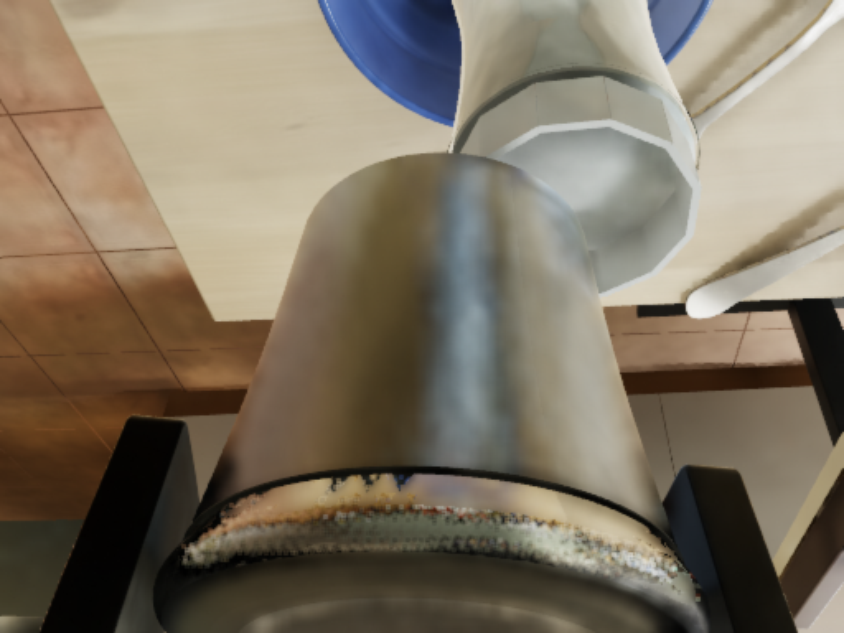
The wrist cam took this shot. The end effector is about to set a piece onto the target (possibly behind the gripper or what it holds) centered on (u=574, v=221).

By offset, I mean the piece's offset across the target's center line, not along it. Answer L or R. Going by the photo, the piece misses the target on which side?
L
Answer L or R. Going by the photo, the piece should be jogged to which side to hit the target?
R
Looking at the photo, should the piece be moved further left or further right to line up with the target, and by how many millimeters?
Further right, 23.0 mm
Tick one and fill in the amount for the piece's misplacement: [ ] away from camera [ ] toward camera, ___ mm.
Toward camera, 3.5 mm
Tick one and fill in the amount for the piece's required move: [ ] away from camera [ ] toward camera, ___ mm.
Away from camera, 3.5 mm
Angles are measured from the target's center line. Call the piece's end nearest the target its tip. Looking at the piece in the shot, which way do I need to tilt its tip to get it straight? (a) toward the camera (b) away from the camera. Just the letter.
b
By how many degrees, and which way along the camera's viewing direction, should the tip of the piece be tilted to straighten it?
2° away from the camera
